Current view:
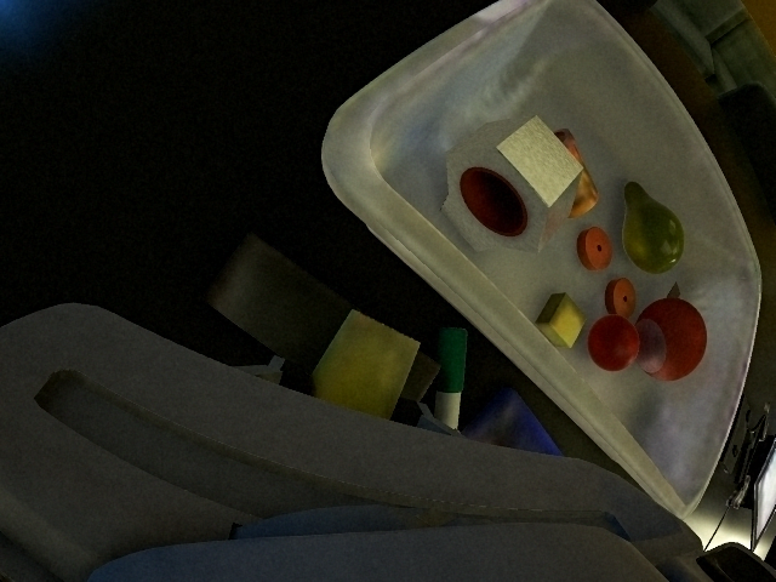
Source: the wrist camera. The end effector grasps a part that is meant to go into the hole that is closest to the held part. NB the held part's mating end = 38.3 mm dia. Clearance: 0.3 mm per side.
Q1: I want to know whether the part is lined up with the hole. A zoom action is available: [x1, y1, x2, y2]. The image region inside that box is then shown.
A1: [200, 50, 600, 450]
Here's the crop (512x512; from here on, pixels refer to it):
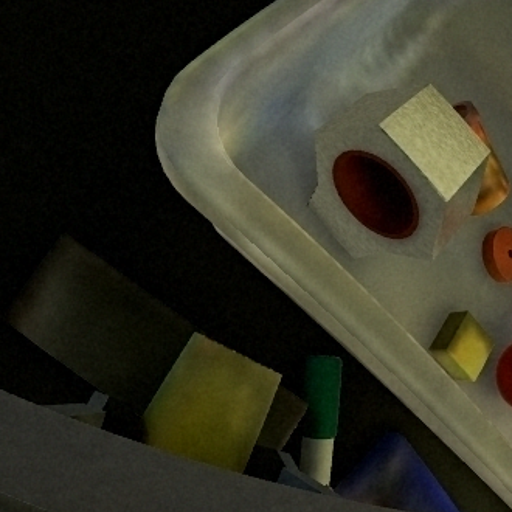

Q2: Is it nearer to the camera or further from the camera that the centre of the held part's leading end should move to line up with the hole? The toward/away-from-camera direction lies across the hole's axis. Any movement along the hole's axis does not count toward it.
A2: Further

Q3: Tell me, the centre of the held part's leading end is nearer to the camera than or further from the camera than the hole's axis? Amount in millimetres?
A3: Nearer, 7.1 mm

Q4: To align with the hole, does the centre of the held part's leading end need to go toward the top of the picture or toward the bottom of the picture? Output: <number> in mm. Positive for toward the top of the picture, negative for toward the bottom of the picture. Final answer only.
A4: 7.3

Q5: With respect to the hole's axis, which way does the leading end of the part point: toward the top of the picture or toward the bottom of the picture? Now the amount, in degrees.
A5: Up, 20°

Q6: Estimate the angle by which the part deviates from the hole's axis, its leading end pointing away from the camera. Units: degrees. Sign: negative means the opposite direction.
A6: -10

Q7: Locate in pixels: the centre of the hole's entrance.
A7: (373, 196)

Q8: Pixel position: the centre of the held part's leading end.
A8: (238, 353)

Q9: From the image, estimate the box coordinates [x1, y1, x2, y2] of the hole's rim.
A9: [337, 155, 413, 234]

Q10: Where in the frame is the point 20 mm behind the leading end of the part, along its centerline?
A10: (211, 407)

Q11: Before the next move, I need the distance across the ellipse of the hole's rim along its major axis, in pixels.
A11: 95 px

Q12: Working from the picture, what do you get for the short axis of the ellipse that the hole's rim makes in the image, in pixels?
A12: 55 px

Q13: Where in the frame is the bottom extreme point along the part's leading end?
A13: (282, 375)

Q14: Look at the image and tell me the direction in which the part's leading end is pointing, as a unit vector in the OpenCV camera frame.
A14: [0.45, -0.89, 0.08]

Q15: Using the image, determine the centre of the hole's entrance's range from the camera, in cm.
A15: 18.8 cm

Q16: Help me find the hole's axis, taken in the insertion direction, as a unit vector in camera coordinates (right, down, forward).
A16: [0.71, -0.66, 0.24]

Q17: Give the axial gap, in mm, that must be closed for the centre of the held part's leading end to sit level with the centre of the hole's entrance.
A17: 86.5 mm

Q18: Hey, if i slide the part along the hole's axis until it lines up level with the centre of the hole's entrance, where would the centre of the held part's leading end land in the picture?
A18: (393, 202)
